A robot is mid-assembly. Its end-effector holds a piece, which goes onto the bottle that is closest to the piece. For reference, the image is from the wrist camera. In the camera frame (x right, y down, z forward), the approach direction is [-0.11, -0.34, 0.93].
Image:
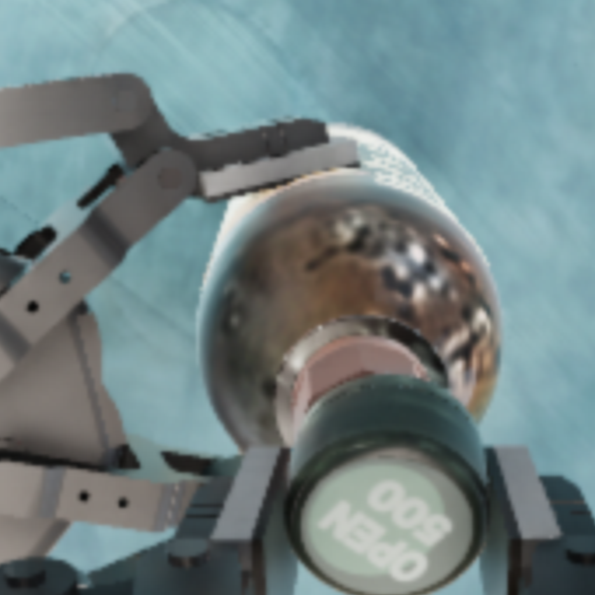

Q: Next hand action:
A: Swing the piece's back end 7.6° right and 7.3° closer to the camera, pivoting on its leading end. Shift the piece 2 mm left. Then slide it straight on.
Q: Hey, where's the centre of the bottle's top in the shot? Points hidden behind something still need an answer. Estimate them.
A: [370, 441]
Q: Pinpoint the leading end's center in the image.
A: [388, 456]
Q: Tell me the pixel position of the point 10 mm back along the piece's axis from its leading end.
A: [388, 493]
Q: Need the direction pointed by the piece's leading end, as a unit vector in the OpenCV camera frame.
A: [0.00, -0.48, 0.88]
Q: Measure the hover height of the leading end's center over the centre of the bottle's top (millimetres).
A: 7
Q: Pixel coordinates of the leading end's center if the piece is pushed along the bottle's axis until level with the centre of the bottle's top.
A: [384, 439]
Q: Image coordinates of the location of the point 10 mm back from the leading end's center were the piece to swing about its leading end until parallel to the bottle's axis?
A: [395, 484]
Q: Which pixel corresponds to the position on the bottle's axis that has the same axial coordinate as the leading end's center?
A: [374, 458]
